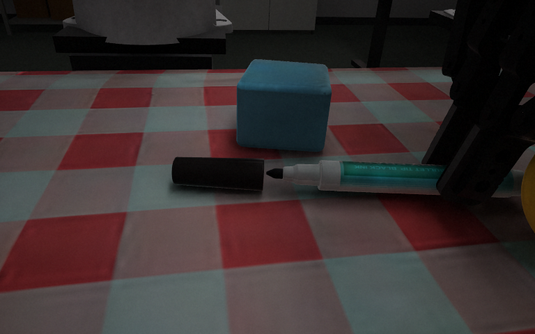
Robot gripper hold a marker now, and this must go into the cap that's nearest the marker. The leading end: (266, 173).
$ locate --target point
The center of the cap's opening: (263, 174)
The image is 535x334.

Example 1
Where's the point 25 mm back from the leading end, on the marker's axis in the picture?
(316, 175)
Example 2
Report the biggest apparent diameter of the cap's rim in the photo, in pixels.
22 px
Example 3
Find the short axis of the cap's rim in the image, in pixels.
0 px
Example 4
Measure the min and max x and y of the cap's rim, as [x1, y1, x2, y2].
[263, 163, 264, 185]
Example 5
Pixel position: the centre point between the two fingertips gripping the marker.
(454, 173)
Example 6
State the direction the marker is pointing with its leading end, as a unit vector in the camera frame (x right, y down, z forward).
[-1.00, -0.04, -0.01]
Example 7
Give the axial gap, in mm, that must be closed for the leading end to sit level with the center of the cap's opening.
1.3 mm
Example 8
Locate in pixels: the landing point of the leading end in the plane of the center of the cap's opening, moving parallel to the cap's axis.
(263, 172)
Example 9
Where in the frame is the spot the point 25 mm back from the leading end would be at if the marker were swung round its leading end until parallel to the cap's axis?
(316, 175)
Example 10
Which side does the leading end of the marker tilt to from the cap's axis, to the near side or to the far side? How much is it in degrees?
near side, 0.7 degrees
